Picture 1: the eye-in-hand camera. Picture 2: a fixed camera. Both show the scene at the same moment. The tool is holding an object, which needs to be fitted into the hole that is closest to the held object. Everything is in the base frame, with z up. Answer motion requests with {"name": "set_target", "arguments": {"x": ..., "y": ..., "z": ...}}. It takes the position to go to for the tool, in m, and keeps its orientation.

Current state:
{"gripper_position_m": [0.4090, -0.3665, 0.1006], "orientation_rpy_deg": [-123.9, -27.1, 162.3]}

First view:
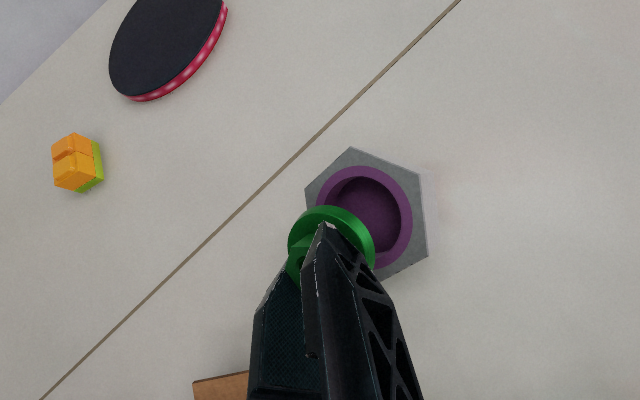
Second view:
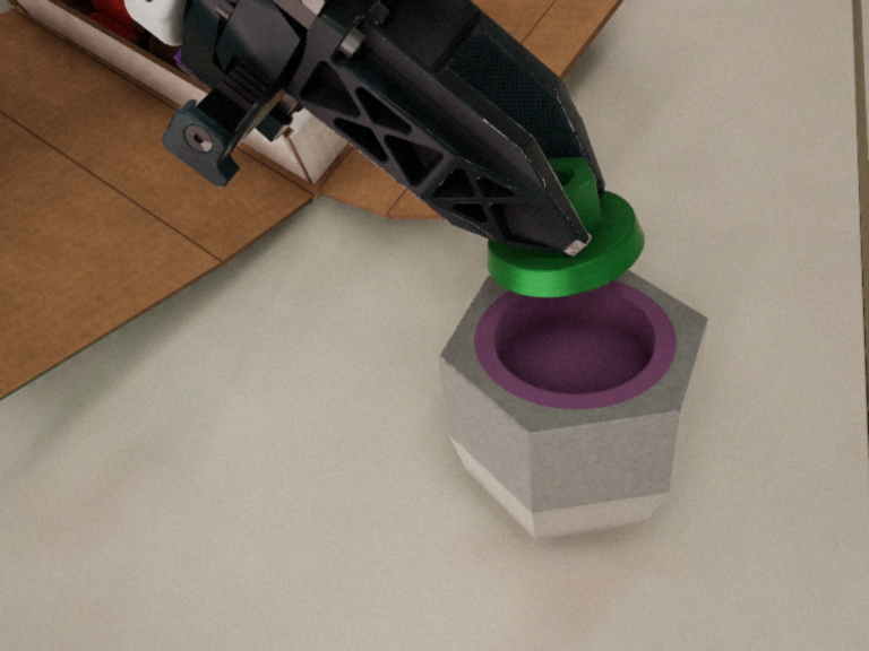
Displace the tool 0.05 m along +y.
{"name": "set_target", "arguments": {"x": 0.4090, "y": -0.3165, "z": 0.1006}}
